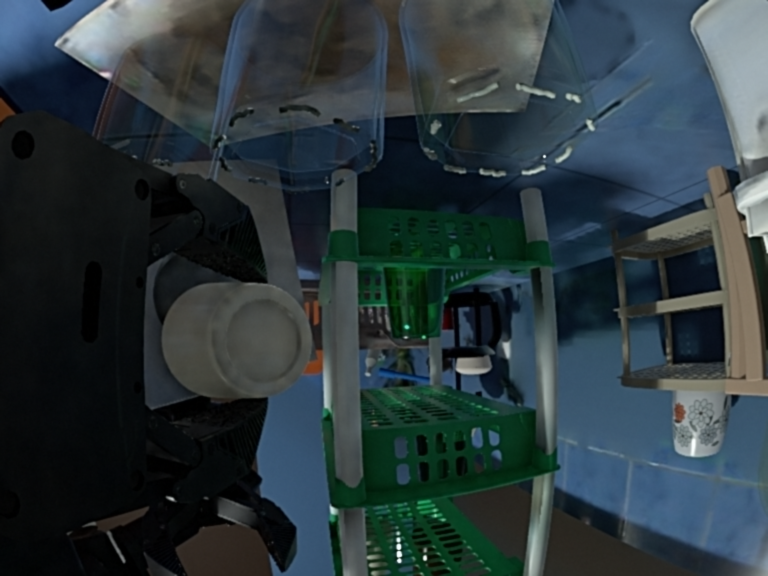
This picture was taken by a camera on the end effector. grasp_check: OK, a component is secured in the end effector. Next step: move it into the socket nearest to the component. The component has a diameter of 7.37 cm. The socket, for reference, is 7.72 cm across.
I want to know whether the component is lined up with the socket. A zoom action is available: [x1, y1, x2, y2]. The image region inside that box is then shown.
[20, 170, 340, 490]
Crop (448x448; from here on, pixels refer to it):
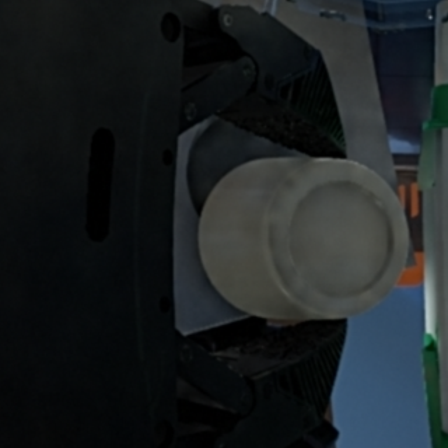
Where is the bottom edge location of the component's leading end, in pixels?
(275, 318)
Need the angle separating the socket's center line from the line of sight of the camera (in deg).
12
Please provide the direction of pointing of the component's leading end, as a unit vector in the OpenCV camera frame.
[-0.67, 0.13, 0.73]
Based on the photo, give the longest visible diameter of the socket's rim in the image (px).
160
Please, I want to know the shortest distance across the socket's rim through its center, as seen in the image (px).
150
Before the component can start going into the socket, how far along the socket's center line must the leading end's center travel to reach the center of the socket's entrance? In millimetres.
Hard to tell when looking along the axis: roughly 0 to 15 mm. A side view would help.
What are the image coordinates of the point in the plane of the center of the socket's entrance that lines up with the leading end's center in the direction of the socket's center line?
(272, 238)
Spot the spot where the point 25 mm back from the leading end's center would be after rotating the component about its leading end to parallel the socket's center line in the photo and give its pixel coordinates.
(286, 238)
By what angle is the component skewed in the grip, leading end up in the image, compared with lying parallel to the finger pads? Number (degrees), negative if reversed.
0
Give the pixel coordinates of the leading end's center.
(275, 238)
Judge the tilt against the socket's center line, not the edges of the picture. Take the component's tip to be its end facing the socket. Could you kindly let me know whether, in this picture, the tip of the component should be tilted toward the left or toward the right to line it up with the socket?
The tip should be tilted toward the right.
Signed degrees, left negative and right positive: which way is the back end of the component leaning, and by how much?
+4°
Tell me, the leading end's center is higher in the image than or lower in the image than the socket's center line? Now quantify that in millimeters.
31 mm lower
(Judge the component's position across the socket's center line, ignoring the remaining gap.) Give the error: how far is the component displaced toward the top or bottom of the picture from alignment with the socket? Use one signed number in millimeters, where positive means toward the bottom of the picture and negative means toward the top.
+31 mm
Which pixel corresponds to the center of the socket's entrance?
(264, 172)
